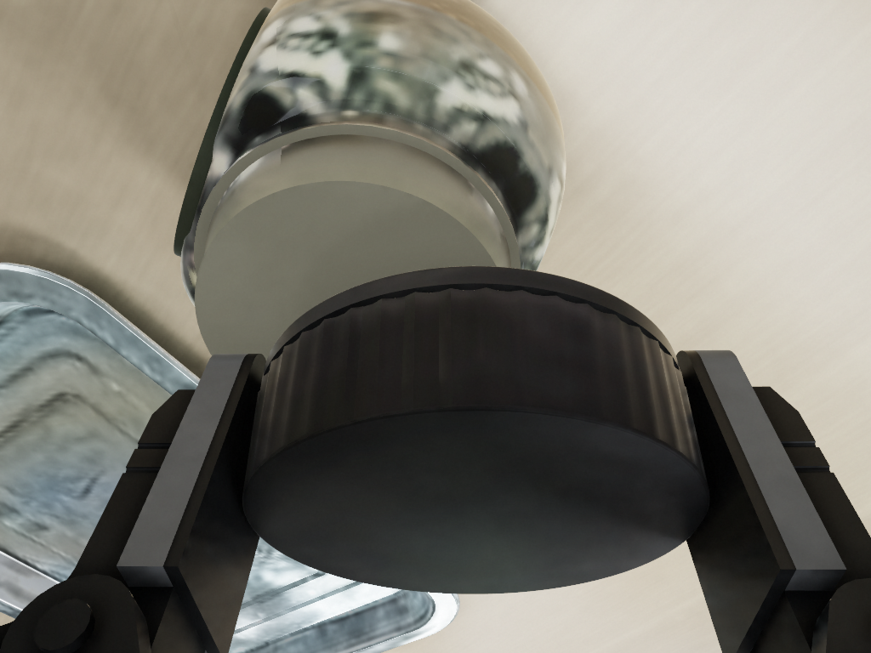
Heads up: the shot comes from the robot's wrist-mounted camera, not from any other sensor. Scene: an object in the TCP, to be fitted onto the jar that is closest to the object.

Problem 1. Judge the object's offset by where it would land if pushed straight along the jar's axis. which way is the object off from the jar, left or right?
right
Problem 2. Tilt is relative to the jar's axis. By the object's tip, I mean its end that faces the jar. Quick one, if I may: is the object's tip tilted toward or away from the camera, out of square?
Toward
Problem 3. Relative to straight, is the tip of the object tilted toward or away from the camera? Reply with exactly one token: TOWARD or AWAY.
TOWARD
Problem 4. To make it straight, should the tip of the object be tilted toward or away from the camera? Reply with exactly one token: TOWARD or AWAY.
AWAY
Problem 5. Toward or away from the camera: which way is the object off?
Away from the camera
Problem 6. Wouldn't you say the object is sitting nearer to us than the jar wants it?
No
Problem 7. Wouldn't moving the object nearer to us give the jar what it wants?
Yes
